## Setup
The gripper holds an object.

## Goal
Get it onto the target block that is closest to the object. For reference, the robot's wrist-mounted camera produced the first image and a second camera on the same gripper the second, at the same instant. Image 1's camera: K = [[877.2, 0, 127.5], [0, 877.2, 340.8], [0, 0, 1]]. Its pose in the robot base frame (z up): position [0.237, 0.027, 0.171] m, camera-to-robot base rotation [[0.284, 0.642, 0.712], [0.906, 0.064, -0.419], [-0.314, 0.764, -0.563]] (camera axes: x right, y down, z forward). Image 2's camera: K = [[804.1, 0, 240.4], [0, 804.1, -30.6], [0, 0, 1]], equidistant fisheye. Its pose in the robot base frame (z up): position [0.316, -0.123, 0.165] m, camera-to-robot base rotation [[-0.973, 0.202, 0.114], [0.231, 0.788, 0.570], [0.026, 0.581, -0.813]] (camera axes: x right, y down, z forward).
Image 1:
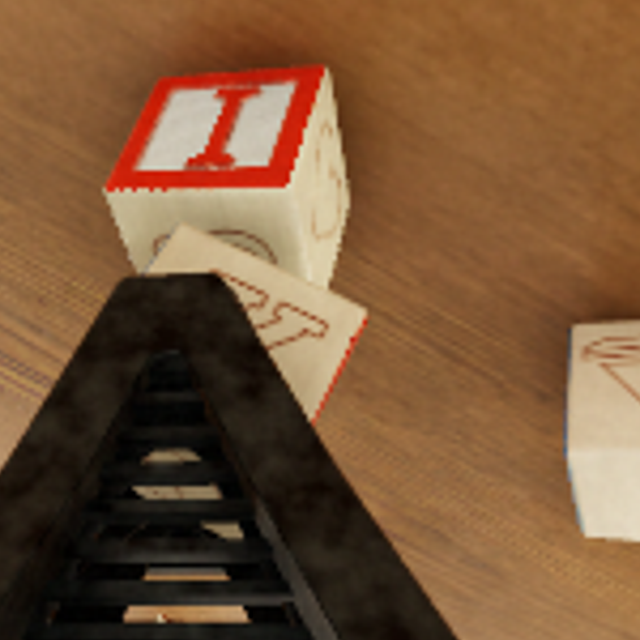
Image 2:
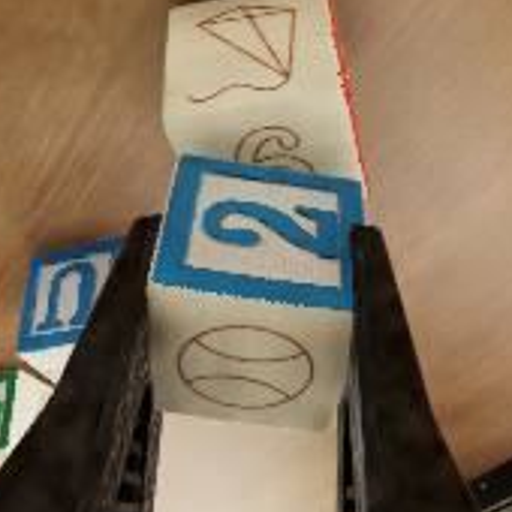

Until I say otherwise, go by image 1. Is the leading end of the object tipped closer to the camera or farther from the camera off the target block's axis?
closer

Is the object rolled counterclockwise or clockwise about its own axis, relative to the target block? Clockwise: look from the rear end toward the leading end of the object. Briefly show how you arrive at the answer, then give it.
Across its leading end, its midline runs from [173, 272] to [348, 358]
Matched to the target block, that would run from [177, 294] to [350, 336]
So it's rolled about 22° clockwise
So: clockwise

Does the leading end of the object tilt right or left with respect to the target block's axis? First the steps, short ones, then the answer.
Leading end at [258, 314]
20 mm back along its center line: [198, 416]
If it were straight, that would be at [226, 419]
The difference has a component of 27.1 px left
At about 7.01 px/mm, that's 27.1 / 7.01 = 3.9 mm
Its rear end leans asin(3.9 / 20) = 11° that way, so its leading end points right
So: right

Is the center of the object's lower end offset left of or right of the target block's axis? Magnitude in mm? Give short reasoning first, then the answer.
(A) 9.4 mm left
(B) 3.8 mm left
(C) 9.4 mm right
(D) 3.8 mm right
Leading end at [258, 314], target block at [212, 260]
Gap along the axis ≈ 6.8 mm
Pushed straight on, it lands at [268, 282]
Its miss has a component of 59.6 px right
Scale that way ≈ 6.31 px/mm
Offset = 59.6 / 6.31 = 9.4 mm
So: C

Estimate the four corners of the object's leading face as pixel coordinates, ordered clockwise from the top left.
[179, 215], [374, 307], [327, 399], [168, 319]

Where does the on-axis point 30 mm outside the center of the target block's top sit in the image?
[157, 413]

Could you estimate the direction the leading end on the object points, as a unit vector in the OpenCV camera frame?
[0.50, -0.76, 0.42]

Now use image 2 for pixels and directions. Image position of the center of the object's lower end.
[257, 232]

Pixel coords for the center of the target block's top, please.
[271, 167]

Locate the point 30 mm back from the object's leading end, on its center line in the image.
[245, 368]

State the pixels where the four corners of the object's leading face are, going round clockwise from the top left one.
[178, 147], [364, 176], [326, 302], [162, 278]

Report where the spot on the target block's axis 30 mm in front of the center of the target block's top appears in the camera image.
[282, 323]

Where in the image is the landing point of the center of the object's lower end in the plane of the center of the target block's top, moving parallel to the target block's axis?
[256, 200]

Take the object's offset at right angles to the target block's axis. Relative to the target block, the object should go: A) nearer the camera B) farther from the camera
A

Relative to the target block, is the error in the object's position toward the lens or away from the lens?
Away from the lens
